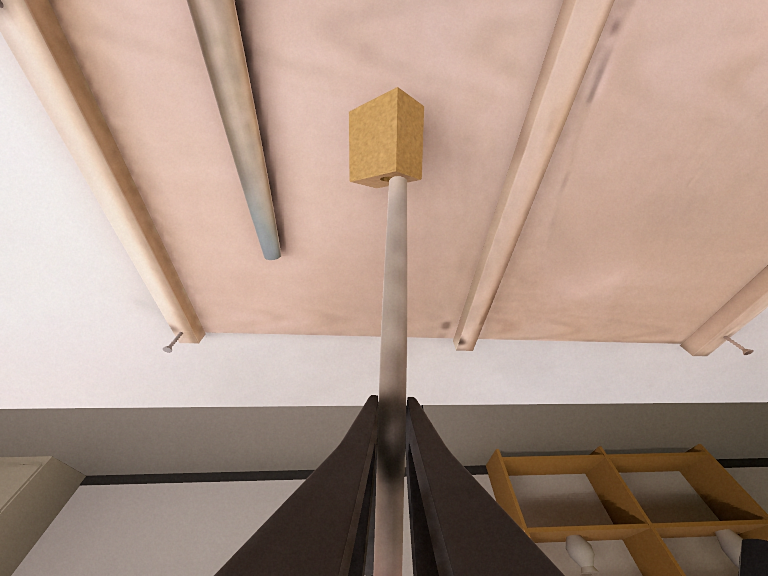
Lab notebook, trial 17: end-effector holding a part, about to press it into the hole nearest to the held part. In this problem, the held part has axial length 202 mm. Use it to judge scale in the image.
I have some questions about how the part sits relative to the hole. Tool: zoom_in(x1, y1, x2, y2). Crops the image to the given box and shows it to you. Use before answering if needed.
zoom_in(340, 150, 450, 260)
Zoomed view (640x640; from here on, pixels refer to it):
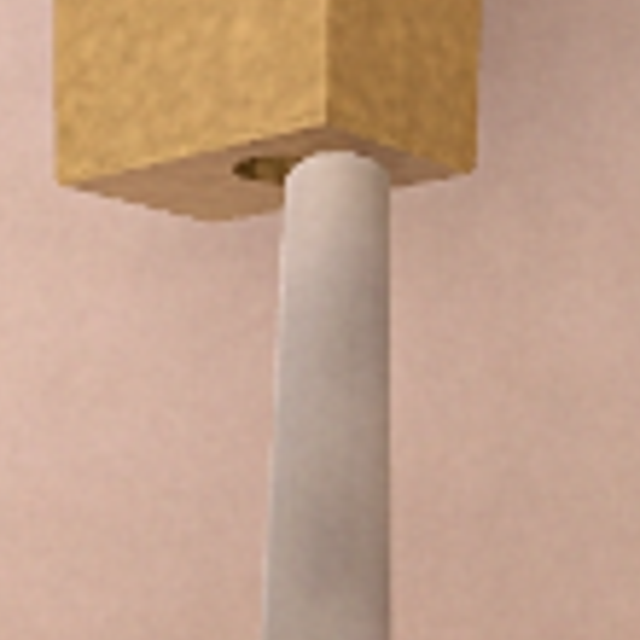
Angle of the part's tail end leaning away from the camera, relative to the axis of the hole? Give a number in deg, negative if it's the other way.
-18
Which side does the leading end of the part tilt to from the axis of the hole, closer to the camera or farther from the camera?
Farther
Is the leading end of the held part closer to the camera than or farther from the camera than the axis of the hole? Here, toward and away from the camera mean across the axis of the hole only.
Closer
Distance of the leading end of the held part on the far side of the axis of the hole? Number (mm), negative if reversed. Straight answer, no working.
-8.6
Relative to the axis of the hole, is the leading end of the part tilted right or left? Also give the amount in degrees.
1° right
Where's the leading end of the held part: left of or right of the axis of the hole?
Right
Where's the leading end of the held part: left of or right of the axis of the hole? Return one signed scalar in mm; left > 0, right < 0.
-3.7
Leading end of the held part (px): [338, 182]
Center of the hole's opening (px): [291, 170]
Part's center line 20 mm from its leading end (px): [332, 432]
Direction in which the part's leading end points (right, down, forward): [0.03, -0.99, 0.16]
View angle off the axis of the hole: 76°
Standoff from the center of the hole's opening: 3.0 mm
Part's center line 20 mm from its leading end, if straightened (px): [333, 452]
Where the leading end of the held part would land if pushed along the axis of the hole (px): [339, 141]
